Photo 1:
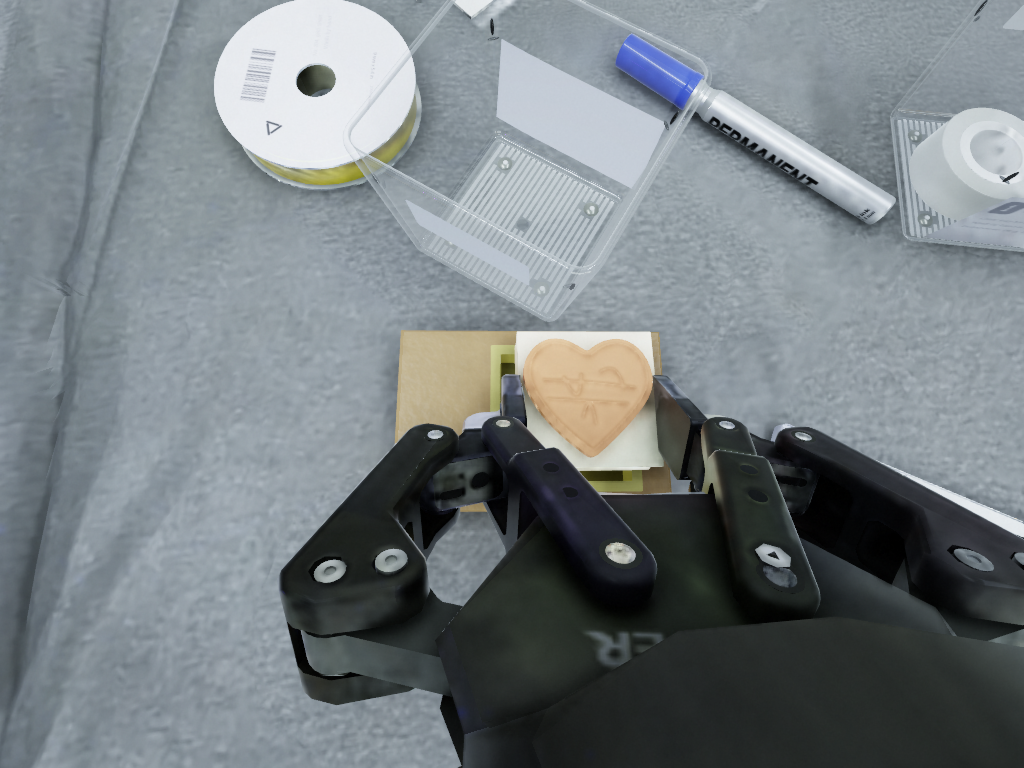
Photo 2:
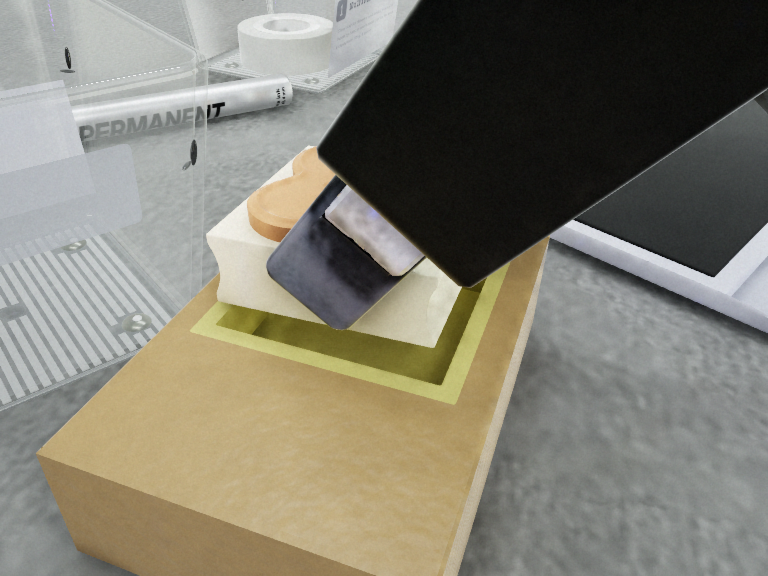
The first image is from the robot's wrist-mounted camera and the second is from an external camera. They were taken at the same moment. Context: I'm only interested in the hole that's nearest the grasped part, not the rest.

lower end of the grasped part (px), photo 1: (579, 406)
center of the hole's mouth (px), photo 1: (564, 415)
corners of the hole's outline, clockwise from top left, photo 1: (500, 354), (624, 354), (632, 481), (500, 481)
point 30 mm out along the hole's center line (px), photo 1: (576, 402)
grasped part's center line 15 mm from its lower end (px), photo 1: (586, 398)
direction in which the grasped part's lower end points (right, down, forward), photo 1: [-0.04, 0.26, 0.97]
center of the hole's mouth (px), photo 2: (367, 286)
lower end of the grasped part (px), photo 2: (362, 264)
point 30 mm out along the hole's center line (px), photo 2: (369, 171)
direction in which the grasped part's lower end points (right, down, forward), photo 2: [0.00, 0.83, 0.56]
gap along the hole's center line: 1.9 mm
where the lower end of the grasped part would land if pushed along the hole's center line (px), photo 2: (362, 270)
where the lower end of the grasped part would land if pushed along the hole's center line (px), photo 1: (578, 407)
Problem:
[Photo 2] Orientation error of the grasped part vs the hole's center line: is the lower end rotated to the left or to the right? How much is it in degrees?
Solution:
2° right
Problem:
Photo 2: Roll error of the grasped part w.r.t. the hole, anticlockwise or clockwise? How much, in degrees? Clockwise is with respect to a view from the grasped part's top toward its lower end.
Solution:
1° anticlockwise
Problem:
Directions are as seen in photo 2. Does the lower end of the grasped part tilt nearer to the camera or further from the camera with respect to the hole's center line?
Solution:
nearer
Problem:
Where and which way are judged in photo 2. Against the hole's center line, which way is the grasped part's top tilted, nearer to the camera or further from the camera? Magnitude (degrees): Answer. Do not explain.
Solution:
2° further
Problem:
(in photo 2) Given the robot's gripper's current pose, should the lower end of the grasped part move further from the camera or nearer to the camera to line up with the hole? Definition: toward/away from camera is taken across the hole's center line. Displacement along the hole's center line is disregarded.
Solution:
nearer
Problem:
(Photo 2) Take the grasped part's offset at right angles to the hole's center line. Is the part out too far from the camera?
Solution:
Yes
